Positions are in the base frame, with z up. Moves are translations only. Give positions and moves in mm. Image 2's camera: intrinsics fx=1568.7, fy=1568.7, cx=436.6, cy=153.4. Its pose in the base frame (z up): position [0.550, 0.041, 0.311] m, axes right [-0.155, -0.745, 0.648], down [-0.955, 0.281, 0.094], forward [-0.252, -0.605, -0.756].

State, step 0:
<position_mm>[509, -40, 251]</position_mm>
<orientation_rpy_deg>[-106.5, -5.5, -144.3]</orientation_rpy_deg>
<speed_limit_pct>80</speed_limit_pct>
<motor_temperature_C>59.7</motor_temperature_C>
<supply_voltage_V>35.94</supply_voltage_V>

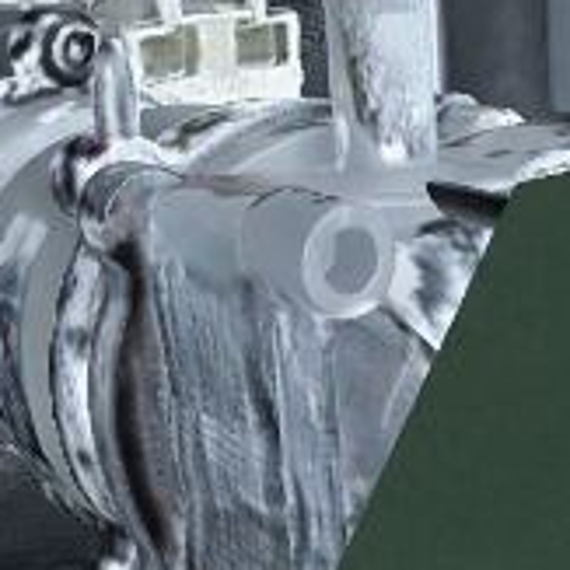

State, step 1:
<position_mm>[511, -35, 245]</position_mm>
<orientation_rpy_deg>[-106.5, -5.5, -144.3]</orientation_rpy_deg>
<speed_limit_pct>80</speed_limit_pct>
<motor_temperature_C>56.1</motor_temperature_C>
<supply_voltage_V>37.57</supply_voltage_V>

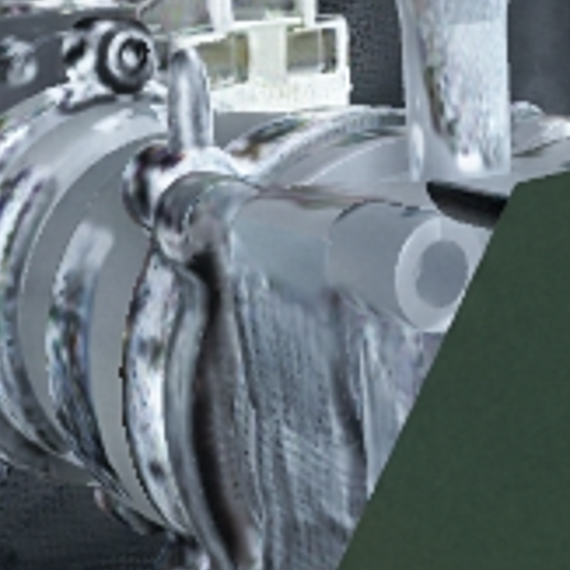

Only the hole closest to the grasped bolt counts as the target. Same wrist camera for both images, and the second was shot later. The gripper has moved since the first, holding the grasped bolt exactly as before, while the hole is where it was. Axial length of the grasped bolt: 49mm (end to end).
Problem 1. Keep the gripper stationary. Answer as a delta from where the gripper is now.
[0, 0, 0]

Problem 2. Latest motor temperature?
56.1 C

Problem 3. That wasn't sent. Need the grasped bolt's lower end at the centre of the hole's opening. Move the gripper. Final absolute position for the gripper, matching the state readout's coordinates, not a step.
[501, -40, 236]

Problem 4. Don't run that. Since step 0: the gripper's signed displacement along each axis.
[2, 5, -6]

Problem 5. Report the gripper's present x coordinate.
511
